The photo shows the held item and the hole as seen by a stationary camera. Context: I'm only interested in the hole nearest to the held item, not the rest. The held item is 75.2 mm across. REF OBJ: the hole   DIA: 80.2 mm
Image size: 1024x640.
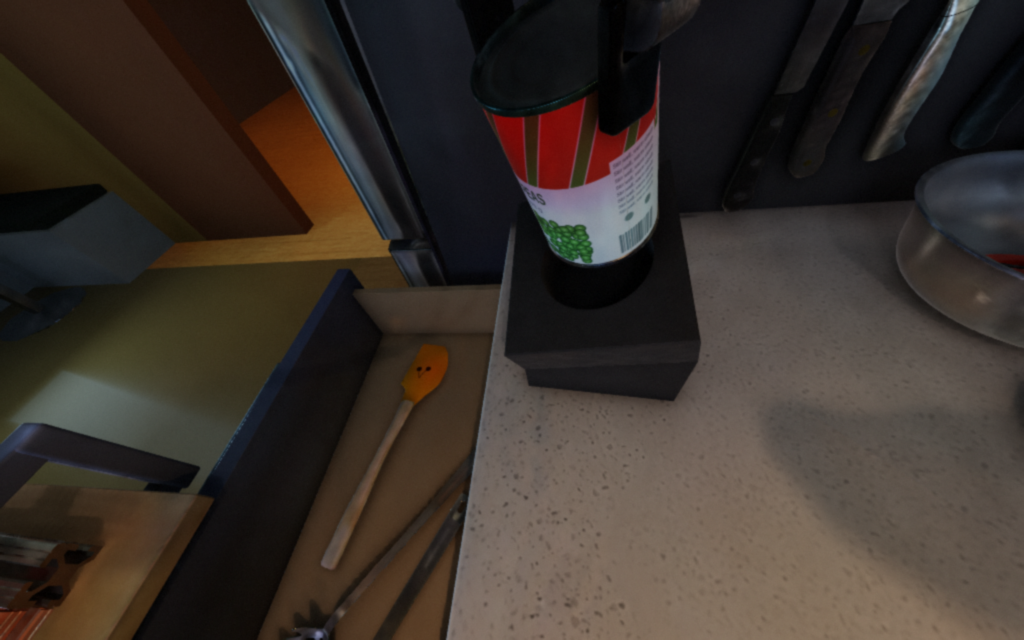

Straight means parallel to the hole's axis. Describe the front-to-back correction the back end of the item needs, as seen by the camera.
Leaning away from the camera
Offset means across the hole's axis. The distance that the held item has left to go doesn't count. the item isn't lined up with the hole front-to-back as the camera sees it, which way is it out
back, away from the camera
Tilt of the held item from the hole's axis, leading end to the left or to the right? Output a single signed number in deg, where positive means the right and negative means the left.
-3
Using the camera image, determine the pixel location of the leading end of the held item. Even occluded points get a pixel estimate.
(598, 220)
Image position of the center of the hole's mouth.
(593, 258)
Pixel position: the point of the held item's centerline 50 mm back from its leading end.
(585, 163)
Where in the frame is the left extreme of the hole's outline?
(541, 279)
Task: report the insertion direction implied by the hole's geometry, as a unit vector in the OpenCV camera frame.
[0.43, 0.39, 0.81]
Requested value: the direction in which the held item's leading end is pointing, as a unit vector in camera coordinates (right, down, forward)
[0.38, 0.36, 0.85]
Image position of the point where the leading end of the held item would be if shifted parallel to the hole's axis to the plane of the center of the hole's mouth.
(603, 235)
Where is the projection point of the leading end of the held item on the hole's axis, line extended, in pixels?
(587, 244)
